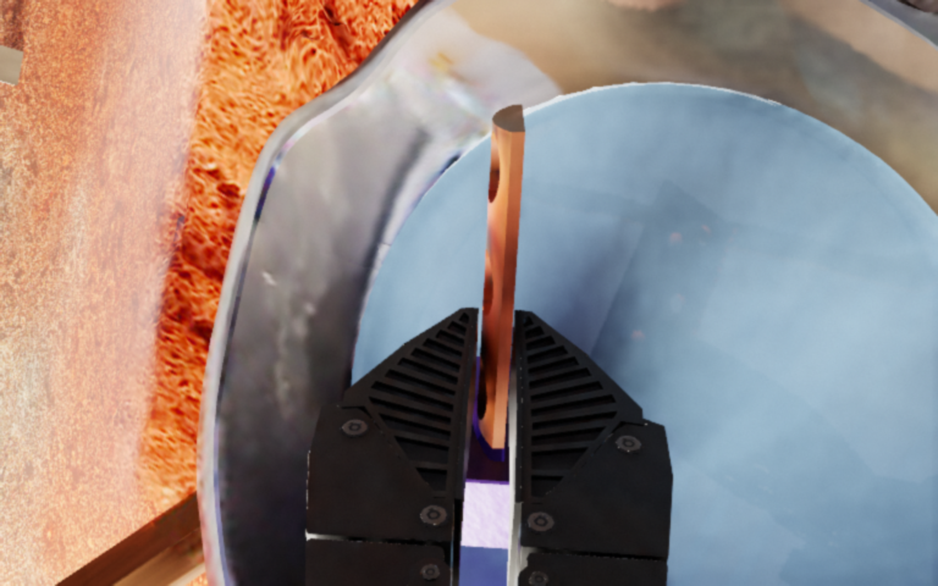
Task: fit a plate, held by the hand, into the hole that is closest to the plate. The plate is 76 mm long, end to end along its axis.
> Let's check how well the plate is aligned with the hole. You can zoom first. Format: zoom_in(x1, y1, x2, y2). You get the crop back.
zoom_in(280, 86, 780, 586)
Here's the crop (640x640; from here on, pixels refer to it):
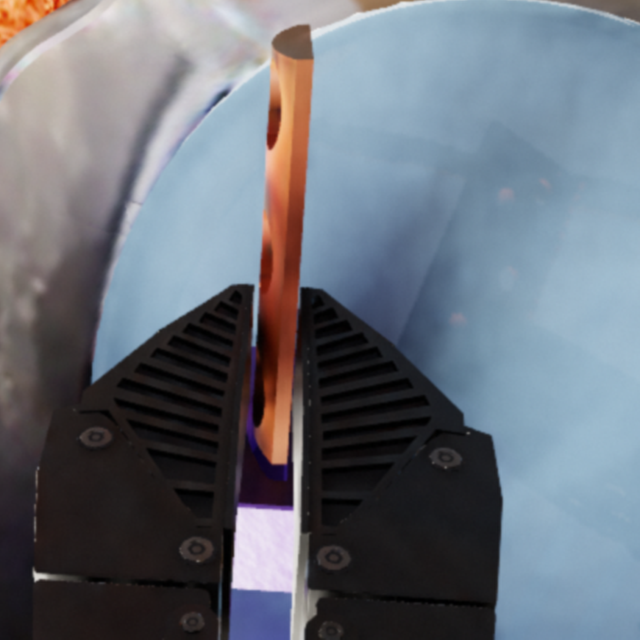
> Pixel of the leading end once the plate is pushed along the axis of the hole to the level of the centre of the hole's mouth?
[269, 425]
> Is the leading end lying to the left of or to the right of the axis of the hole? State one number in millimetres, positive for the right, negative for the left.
+0.4
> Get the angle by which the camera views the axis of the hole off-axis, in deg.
50.2
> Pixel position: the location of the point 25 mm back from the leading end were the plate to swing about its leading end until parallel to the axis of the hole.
[276, 315]
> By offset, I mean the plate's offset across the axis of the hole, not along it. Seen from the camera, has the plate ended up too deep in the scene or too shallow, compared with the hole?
Too shallow
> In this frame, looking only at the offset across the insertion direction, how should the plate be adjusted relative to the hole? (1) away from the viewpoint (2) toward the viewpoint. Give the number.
1
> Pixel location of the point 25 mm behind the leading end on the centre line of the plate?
[275, 304]
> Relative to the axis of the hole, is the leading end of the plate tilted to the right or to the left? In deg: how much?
0.7 deg right
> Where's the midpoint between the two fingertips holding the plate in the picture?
[274, 348]
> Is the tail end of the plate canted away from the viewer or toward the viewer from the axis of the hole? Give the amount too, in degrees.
10.0 deg away
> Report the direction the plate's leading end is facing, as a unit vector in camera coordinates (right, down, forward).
[-0.03, 0.93, 0.36]
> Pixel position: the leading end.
[269, 417]
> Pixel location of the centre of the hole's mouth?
[267, 417]
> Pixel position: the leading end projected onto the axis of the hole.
[268, 409]
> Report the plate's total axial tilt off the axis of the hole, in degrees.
10.0
